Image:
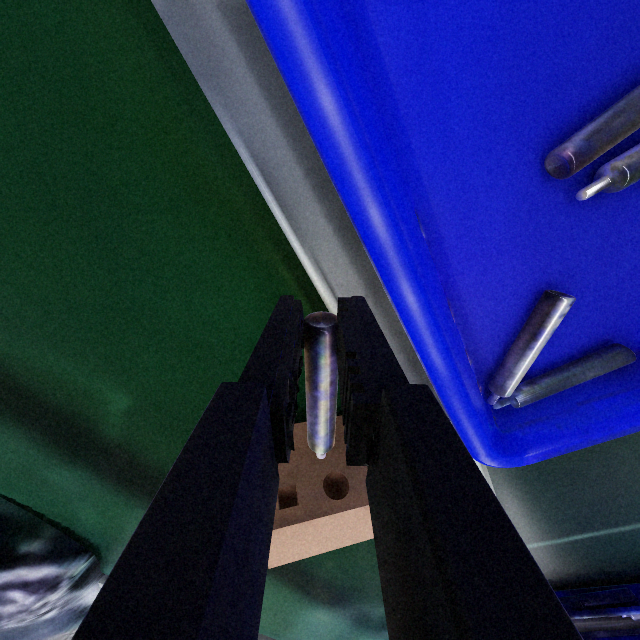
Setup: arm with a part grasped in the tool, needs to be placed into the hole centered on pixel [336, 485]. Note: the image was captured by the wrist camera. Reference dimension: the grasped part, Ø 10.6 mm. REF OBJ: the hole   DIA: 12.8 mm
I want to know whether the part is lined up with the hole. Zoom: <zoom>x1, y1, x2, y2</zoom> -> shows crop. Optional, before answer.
<zoom>240, 350, 420, 530</zoom>
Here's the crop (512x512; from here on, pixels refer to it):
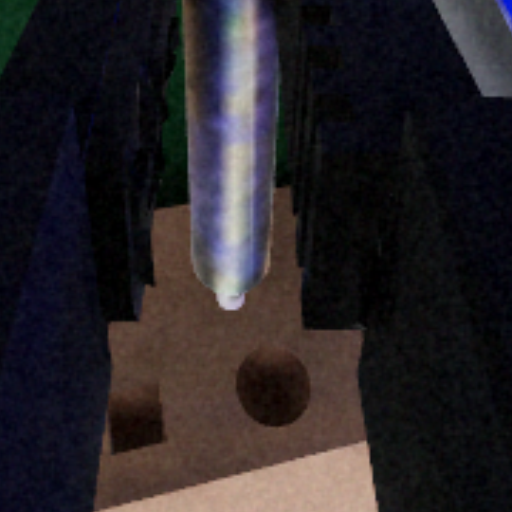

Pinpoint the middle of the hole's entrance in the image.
[273, 384]

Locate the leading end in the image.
[230, 301]

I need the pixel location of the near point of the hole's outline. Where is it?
[271, 427]

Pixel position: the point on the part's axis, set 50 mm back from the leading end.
[232, 32]

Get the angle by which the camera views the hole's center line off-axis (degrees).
27°

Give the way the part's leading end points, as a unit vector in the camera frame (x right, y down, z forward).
[0.00, 0.87, 0.49]

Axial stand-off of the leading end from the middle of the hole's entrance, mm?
29.8 mm

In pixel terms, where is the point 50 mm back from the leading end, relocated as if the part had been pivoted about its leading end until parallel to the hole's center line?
[239, 29]

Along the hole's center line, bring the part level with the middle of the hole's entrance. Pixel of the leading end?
[227, 409]

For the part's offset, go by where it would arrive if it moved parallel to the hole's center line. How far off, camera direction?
4.6 mm too close to the camera.

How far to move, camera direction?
4.6 mm away from the camera.
